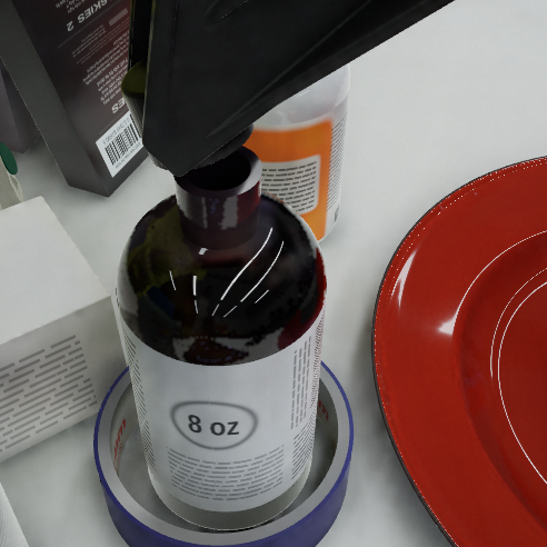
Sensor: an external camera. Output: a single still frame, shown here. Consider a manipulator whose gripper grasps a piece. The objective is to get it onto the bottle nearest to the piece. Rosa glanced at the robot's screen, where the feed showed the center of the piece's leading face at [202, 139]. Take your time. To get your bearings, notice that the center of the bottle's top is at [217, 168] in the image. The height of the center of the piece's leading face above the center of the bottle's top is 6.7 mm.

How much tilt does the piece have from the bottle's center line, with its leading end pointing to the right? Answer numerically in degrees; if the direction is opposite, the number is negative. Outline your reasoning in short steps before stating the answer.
Leading end at [202, 139]
10 mm back along its center line: [187, 104]
If it were straight, that would be at [200, 105]
The difference has a component of 12.6 px to the left
At about 4.28 px/mm, that's 12.6 / 4.28 = 2.9 mm
Its back end leans asin(2.9 / 10) = 17° that way, so its leading end points to the right
Final answer: 17

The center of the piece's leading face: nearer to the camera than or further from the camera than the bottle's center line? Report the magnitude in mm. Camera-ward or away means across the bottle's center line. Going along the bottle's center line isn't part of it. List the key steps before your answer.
Leading end at [202, 139], bottle at [217, 168]
Gap along the axis ≈ 6.7 mm
Pushed straight on, it lands at [204, 161]
Its miss has a component of 7.7 px further from the camera
Scale that way ≈ 2.55 px/mm
Offset = 7.7 / 2.55 = 3.0 mm
Final answer: 3.0 mm further

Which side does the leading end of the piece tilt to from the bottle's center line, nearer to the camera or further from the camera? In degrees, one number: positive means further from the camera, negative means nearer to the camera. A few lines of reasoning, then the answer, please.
Leading end at [202, 139]
10 mm back along its center line: [187, 104]
If it were straight, that would be at [200, 105]
The difference has a component of 3.8 px further from the camera
At about 2.46 px/mm, that's 3.8 / 2.46 = 1.5 mm
Its back end leans asin(1.5 / 10) = 9° that way, so its leading end points nearer to the camera
Final answer: -9
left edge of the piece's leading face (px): [150, 156]
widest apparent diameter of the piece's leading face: 110 px
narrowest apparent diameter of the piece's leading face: 50 px
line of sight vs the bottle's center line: 51°
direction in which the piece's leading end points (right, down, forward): [0.28, 0.76, 0.58]
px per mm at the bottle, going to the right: 4.1
